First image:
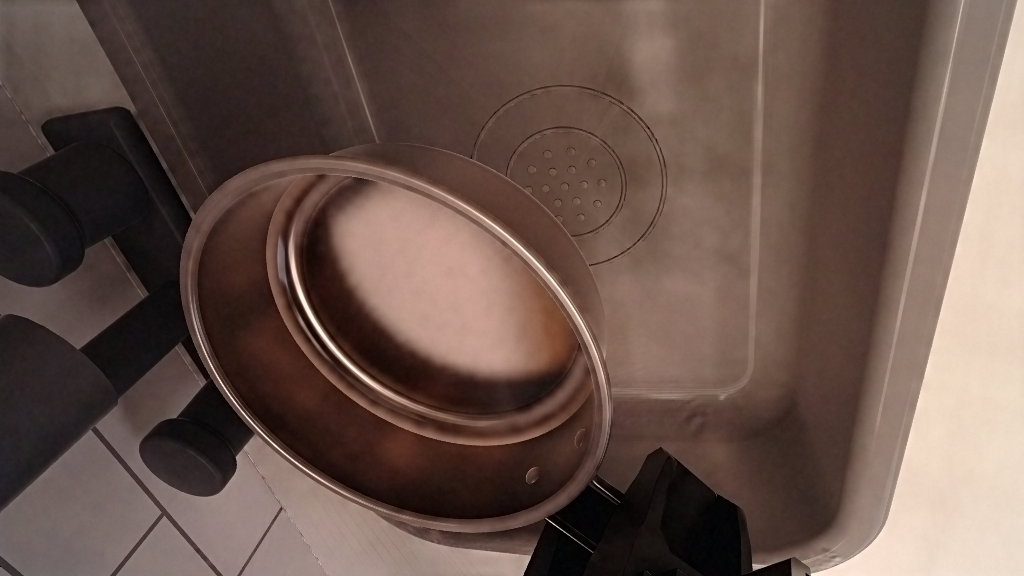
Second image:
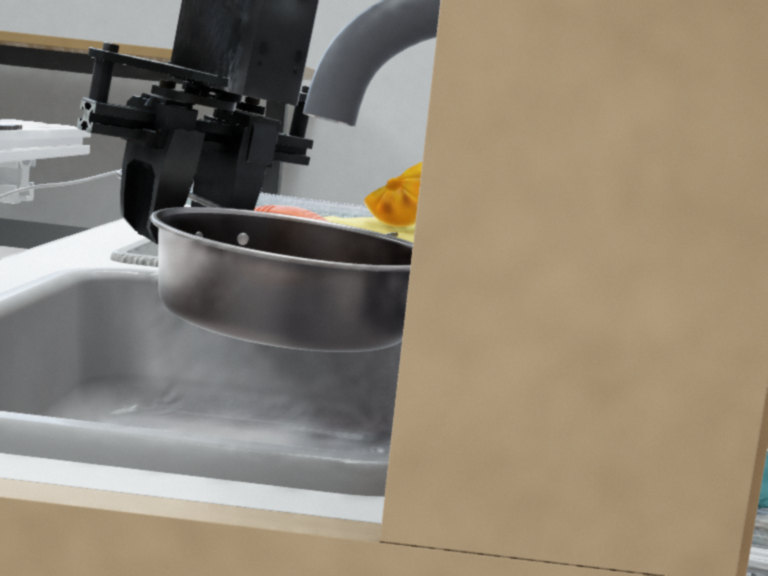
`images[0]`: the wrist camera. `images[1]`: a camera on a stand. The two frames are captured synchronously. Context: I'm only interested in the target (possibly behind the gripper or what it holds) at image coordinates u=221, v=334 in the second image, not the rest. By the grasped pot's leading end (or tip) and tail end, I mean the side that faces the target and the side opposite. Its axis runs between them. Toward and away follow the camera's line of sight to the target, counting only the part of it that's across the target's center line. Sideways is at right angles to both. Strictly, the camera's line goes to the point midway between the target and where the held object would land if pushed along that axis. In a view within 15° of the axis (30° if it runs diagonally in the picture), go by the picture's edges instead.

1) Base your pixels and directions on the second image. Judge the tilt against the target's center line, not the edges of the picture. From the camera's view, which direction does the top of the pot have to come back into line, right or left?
Left

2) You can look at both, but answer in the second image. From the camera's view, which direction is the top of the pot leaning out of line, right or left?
Right

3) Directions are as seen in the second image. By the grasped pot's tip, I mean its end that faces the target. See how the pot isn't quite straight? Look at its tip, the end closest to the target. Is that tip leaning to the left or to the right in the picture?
Left

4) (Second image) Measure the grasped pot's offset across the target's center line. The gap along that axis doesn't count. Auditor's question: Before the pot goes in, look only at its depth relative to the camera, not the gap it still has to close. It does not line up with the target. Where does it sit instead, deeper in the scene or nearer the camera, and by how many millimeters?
Nearer the camera, 5 mm

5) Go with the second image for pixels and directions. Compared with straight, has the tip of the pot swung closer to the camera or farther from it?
farther

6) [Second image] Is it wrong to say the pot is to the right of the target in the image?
No

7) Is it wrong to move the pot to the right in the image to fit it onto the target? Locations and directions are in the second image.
Yes

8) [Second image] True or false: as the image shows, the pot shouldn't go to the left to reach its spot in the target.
False
